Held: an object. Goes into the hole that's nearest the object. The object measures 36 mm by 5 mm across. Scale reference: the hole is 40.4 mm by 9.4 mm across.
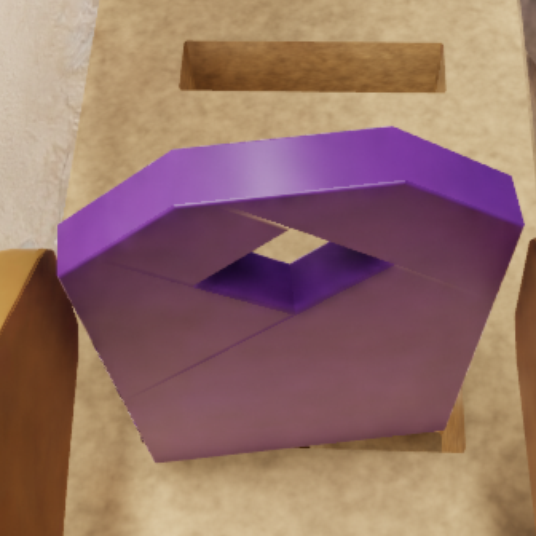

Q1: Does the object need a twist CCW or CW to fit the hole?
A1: It needs an 8° twist CW.
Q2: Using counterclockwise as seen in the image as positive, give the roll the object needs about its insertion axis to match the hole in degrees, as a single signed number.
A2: -8
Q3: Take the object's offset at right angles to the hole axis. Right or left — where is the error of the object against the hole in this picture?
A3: Left
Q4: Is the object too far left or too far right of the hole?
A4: left
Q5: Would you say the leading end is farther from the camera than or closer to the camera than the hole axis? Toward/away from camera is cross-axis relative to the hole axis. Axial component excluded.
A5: closer
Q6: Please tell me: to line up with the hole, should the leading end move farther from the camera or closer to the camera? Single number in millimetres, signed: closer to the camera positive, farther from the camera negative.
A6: -2.5
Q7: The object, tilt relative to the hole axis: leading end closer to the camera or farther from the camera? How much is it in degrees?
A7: closer, 1°
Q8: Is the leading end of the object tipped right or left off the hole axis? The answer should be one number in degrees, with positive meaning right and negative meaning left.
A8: -1
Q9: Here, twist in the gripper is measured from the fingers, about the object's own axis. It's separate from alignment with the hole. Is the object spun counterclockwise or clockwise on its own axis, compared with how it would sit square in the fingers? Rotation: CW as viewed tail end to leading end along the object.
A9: counterclockwise
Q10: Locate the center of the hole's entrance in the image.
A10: (302, 410)
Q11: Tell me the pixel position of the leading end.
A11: (298, 427)
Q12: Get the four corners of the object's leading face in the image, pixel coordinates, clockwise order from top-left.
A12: (152, 423), (438, 391), (445, 430), (154, 464)
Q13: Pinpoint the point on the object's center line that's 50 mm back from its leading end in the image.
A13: (290, 247)
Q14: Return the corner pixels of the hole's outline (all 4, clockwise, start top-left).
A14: (147, 369), (461, 378), (466, 453), (139, 443)
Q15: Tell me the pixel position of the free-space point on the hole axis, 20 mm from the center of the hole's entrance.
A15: (299, 357)
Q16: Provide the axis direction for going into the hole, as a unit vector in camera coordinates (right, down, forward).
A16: [0.04, 0.51, 0.86]
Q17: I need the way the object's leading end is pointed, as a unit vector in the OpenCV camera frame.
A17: [0.03, 0.52, 0.85]
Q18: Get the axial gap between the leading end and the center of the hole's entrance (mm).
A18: 1.4 mm
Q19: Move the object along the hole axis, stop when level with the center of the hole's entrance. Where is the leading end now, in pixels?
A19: (298, 430)
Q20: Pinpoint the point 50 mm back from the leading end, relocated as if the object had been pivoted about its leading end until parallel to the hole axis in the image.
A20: (284, 258)
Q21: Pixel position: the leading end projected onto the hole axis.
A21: (302, 407)
